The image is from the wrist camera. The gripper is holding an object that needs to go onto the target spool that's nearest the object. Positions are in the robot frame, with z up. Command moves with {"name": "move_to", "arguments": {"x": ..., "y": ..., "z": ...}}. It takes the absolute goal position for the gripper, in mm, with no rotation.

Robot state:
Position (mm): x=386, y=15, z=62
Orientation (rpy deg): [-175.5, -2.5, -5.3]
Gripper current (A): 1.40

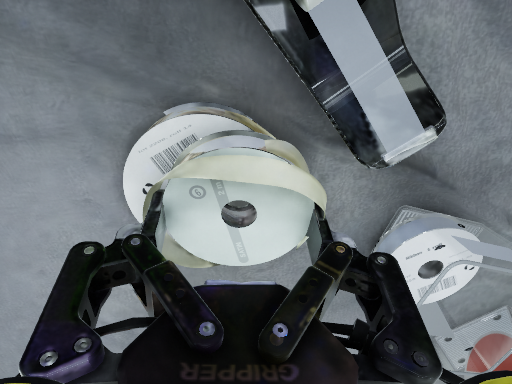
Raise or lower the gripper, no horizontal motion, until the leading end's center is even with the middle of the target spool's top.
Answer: {"name": "move_to", "arguments": {"x": 386, "y": 15, "z": 51}}
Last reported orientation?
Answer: [-175.5, -2.5, -5.3]
